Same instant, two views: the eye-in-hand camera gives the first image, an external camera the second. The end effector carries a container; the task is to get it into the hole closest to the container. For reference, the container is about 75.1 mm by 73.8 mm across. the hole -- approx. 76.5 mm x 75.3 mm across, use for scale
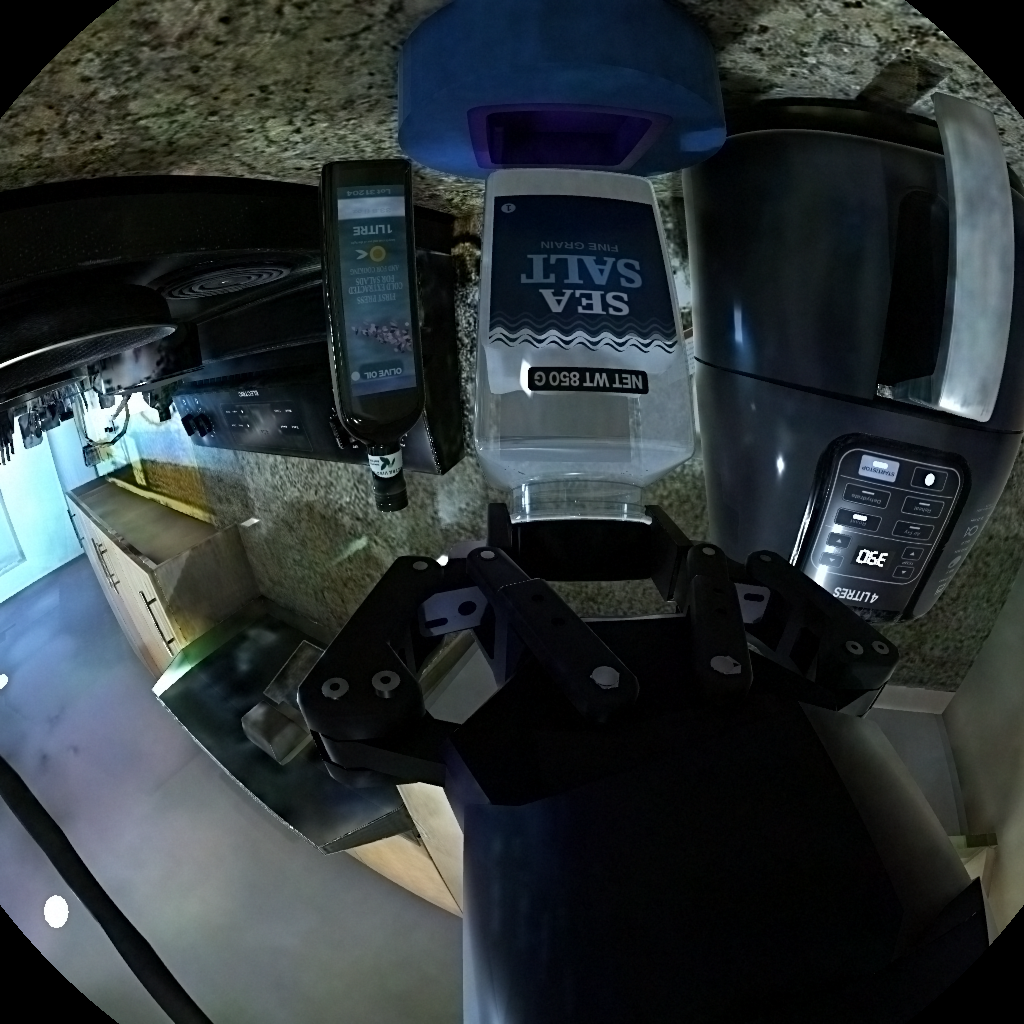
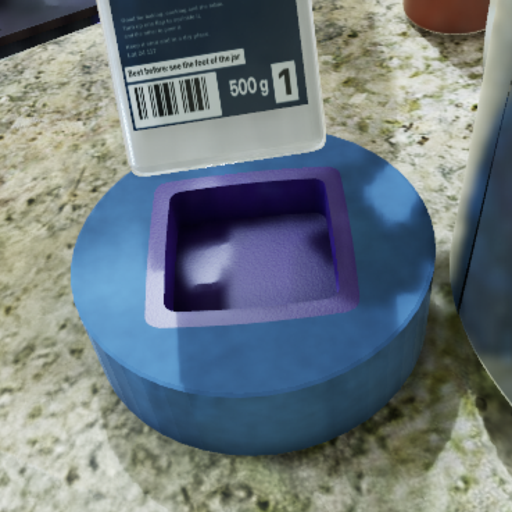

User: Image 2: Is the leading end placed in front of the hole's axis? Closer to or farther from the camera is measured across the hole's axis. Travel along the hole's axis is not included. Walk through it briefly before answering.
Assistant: Image 2: leading end at (232, 152), hole at (248, 241)
Image 1: leading end at (564, 220), hole at (562, 141)
Let g be the gap along the axis, d the offset away from image 2's camera, and s the offset to the right in image 2
s ≈ -1.3 mm
In image 2 it looks 36.2 mm out along the axis: 0.7 g + 0.72 d = 36.2
In image 1 it looks 41.1 mm out along the axis: 0.92 g - 0.38 d + 0.02 s = 41.1
Solving: g = 46.7 mm, d = 4.9 mm
=> no
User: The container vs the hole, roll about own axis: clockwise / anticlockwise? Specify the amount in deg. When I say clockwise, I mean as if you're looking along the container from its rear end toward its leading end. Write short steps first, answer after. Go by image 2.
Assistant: Across its leading end, its midline runs from (146, 165) to (320, 138)
Matched to the hole, that would run from (146, 164) to (320, 139)
So it's rolled about 1° anticlockwise
=> anticlockwise, 1°
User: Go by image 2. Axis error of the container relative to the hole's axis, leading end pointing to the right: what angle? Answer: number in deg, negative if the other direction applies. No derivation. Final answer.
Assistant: 0
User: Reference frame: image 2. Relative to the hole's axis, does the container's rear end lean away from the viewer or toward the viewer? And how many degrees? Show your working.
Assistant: If it were straight, the container would be seen about 51° from end-on
It's seen about 83° from end-on
Its rear end leans 83 - 51 = 32° away from the viewer, so its leading end points toward the viewer
=> away, 32°
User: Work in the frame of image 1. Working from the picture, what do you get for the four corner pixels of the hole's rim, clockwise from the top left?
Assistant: (483, 111), (657, 118), (618, 167), (490, 165)
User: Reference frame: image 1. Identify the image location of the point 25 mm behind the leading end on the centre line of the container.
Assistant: (567, 257)
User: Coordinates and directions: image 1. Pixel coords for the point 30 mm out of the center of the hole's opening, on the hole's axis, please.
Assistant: (565, 192)
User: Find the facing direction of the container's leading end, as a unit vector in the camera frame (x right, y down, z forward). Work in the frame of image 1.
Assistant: [0.01, -0.99, 0.12]
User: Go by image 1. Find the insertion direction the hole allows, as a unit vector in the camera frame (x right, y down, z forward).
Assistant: [-0.04, -0.91, -0.42]
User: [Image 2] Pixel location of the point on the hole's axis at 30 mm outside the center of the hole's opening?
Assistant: (241, 190)
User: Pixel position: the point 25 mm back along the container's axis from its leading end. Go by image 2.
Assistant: (222, 88)
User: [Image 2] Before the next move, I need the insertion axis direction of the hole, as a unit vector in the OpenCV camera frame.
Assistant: [0.12, 0.63, 0.77]
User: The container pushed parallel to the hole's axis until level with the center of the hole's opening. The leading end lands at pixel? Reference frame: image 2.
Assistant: (244, 233)
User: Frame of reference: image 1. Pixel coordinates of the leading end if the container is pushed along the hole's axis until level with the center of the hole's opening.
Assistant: (560, 137)
